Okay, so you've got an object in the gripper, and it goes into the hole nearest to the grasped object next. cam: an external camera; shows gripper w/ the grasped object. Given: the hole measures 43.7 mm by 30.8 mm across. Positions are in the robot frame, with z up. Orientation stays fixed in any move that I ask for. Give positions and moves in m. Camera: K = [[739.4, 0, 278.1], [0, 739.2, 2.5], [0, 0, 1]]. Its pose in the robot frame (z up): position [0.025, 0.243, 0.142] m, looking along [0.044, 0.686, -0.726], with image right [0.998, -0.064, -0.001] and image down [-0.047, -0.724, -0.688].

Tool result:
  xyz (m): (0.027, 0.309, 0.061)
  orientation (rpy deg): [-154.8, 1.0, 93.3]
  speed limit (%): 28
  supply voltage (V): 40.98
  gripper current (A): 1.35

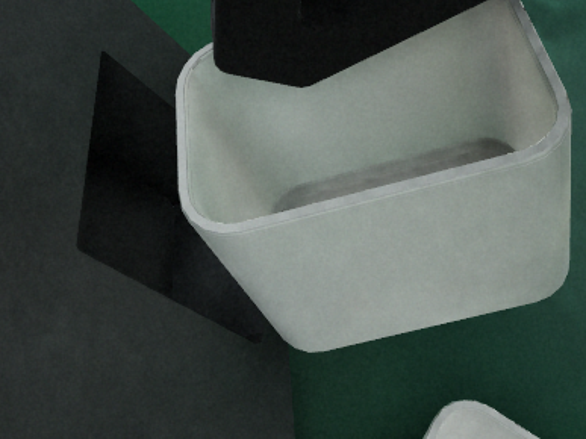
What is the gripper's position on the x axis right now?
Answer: 0.027 m
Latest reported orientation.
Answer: [-154.8, 1.0, 93.3]
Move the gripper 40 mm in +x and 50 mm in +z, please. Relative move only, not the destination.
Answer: (0.040, 0.000, 0.050)
